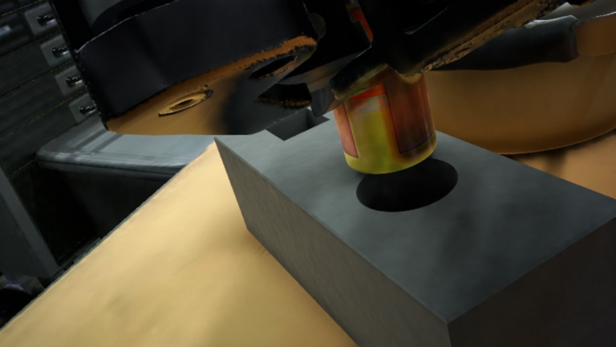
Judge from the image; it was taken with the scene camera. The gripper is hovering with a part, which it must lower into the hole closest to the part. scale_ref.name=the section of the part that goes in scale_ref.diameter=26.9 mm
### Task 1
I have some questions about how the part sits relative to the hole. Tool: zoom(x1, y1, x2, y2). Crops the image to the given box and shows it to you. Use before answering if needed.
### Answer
zoom(190, 0, 500, 310)
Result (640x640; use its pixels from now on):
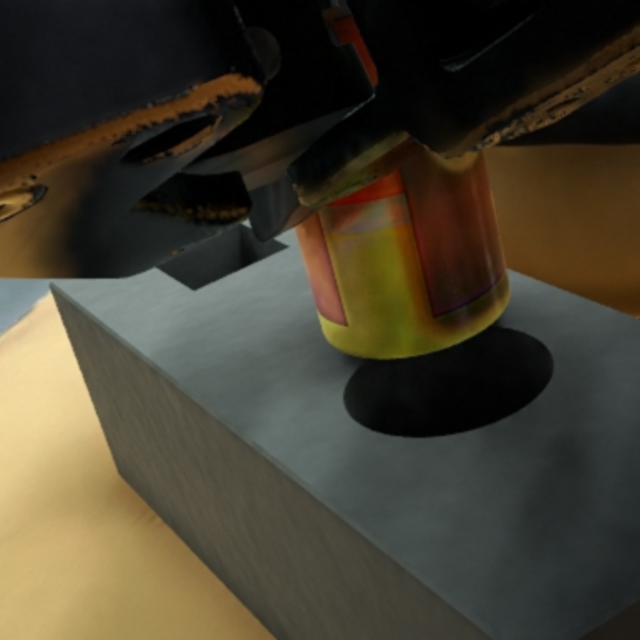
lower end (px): (416, 313)
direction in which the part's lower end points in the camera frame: [0.27, 0.86, 0.44]
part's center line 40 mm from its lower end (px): (352, 38)
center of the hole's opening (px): (446, 378)
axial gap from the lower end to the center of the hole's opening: 2.5 mm
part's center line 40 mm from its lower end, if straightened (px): (356, 38)
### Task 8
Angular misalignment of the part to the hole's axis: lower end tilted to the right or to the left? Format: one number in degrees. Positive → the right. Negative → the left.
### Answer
+1
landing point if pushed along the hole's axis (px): (419, 328)
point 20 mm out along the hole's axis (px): (417, 241)
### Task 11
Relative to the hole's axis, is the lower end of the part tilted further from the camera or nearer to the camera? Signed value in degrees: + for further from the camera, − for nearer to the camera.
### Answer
-1
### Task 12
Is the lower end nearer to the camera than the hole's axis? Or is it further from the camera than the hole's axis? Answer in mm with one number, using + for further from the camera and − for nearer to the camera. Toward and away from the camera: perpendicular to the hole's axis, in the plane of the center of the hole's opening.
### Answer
+15.3
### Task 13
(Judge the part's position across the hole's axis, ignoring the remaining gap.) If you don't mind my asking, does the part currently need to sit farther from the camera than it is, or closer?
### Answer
closer
